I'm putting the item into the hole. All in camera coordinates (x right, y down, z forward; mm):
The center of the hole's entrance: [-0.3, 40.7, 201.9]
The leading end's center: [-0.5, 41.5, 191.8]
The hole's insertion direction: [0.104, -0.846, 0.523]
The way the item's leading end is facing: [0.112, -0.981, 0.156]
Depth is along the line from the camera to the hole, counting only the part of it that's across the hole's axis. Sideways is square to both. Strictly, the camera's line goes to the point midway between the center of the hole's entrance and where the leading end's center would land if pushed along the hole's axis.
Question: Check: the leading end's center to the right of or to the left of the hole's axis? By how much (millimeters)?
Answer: 0.1 mm right
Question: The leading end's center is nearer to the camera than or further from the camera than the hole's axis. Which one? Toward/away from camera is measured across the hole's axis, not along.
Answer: nearer
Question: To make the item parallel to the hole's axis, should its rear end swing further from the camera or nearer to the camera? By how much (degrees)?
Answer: 23 deg nearer
